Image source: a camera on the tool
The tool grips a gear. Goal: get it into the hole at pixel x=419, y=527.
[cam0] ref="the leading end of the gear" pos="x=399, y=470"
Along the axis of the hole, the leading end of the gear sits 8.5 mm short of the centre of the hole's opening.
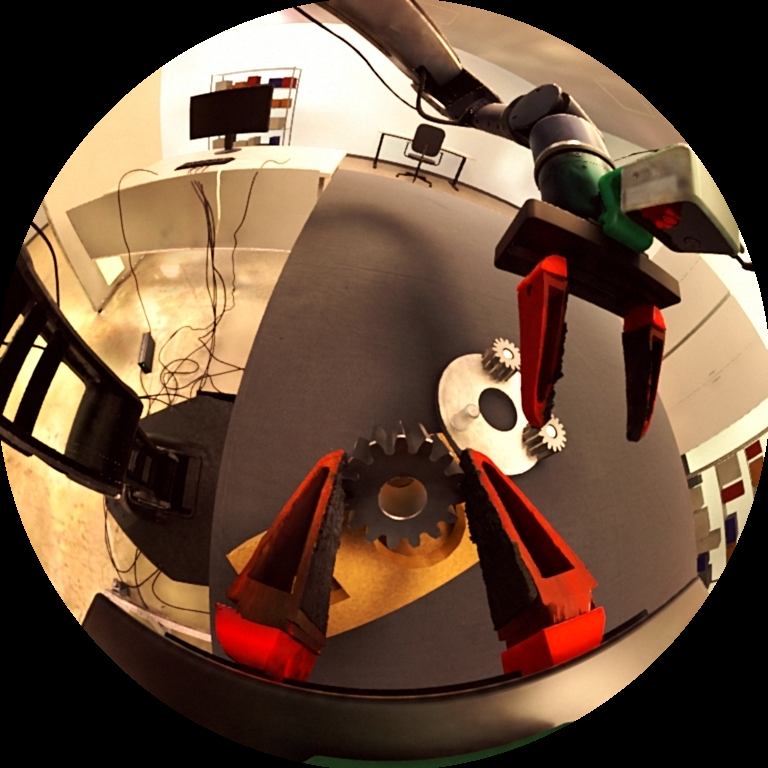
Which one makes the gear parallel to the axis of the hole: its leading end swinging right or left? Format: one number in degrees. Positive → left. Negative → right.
2
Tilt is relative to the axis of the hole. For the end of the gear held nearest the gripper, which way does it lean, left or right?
left
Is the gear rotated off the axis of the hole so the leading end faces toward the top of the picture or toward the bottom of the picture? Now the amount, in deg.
Up, 15°
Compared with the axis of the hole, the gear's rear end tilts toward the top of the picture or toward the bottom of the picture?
Down
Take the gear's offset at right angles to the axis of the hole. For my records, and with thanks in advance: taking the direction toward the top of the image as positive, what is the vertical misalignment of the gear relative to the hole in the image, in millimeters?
+27.9 mm
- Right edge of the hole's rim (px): x=466, y=523
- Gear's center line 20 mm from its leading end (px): x=401, y=492
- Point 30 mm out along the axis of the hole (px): x=432, y=553
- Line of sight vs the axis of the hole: 21°
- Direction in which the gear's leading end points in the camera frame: [0.01, -0.06, 1.00]
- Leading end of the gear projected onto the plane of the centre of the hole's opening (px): x=397, y=468
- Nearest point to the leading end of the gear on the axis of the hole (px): x=422, y=533
